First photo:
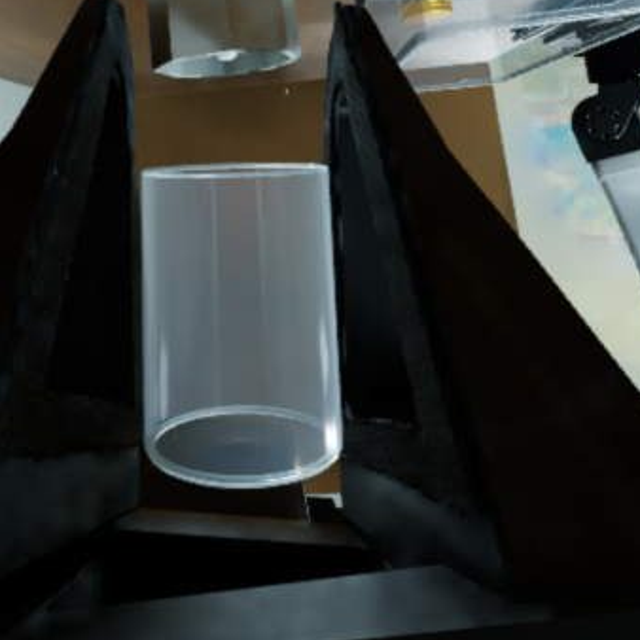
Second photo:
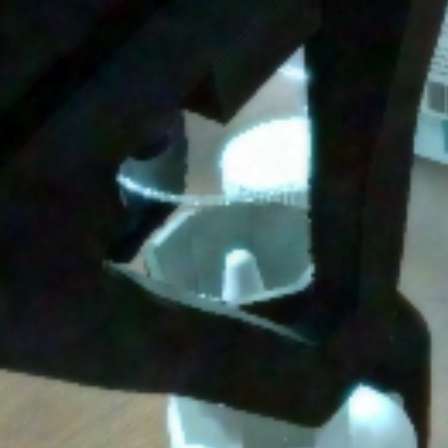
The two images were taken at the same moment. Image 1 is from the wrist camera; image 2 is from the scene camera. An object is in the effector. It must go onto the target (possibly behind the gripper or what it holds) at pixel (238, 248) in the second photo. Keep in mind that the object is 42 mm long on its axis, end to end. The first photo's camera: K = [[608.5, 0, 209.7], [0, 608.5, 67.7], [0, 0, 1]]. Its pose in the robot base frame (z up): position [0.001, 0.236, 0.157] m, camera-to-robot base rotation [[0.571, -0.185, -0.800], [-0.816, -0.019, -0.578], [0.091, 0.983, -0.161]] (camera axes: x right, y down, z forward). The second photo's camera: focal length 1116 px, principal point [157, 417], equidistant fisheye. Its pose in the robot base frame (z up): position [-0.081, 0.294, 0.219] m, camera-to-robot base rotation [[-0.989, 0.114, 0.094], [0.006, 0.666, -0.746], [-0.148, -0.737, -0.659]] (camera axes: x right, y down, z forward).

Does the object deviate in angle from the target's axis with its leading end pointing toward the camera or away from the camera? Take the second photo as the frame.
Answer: Away

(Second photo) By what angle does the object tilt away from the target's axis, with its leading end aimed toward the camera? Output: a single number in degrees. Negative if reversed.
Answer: -5

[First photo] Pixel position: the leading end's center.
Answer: [234, 168]

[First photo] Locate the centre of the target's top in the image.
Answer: [227, 64]

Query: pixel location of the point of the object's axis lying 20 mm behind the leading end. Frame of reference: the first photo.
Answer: [238, 295]

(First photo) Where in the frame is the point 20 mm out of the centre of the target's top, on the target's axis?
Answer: [238, 182]

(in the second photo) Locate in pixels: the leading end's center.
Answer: [225, 128]

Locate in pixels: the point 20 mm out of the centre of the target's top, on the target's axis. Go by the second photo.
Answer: [220, 110]

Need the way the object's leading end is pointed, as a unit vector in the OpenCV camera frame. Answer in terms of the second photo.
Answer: [0.15, 0.68, 0.72]

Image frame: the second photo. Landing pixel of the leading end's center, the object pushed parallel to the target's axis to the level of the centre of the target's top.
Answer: [241, 250]

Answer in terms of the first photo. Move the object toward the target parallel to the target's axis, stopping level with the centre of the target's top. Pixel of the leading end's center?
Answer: [223, 65]

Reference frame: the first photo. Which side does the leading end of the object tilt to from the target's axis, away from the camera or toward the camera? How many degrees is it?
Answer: 3° away
